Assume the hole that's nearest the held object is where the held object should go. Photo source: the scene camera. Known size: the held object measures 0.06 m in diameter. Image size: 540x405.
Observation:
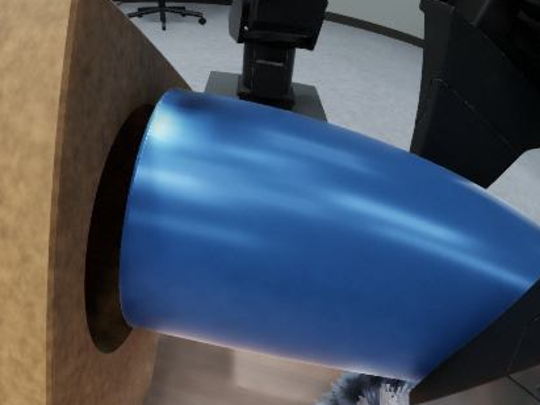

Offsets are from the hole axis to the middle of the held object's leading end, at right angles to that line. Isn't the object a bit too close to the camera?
No
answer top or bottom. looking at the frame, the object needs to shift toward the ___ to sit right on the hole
bottom
